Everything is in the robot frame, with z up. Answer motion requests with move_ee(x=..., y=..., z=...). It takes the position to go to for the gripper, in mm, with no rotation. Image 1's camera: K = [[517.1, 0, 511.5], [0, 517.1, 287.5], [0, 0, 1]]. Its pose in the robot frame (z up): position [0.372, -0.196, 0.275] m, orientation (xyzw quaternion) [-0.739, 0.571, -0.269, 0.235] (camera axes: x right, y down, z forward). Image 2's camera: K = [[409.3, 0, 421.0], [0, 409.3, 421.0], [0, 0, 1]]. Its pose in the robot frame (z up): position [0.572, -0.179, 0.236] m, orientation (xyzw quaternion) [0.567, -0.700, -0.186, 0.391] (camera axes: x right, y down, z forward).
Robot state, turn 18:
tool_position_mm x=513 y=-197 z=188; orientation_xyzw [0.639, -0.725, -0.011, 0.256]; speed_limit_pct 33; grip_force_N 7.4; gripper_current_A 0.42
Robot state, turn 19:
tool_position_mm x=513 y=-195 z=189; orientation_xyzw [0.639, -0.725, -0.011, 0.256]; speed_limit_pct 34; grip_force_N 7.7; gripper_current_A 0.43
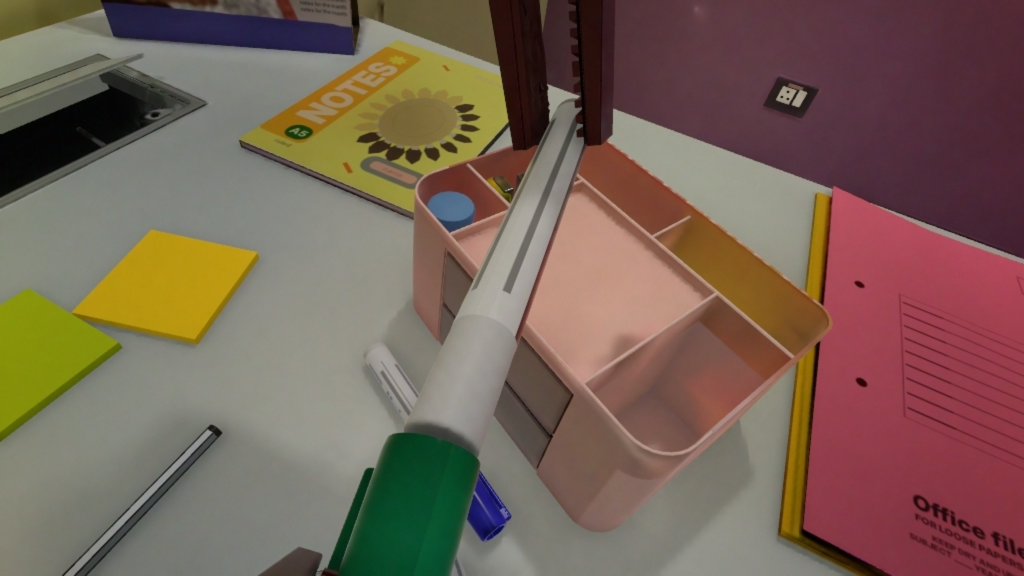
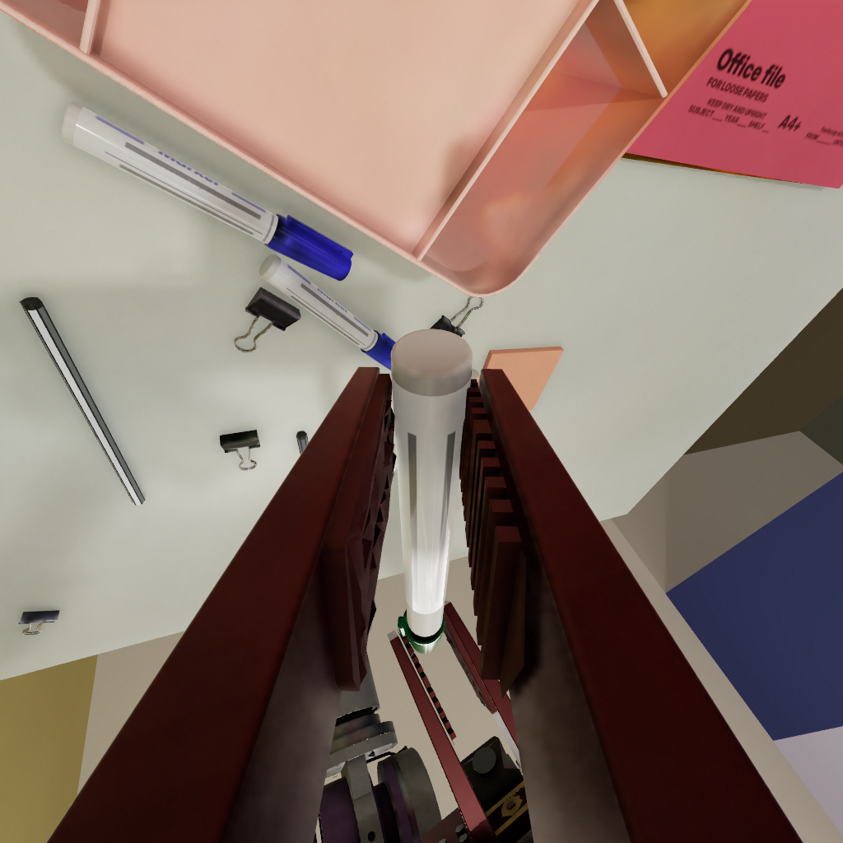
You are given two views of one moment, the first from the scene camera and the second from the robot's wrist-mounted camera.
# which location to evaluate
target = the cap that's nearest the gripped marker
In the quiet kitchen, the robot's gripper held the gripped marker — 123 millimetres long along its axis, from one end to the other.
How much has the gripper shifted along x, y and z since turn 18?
x=0 y=2 z=1
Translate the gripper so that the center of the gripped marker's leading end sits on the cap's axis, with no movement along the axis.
move_ee(x=513, y=-194, z=189)
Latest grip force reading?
7.7 N
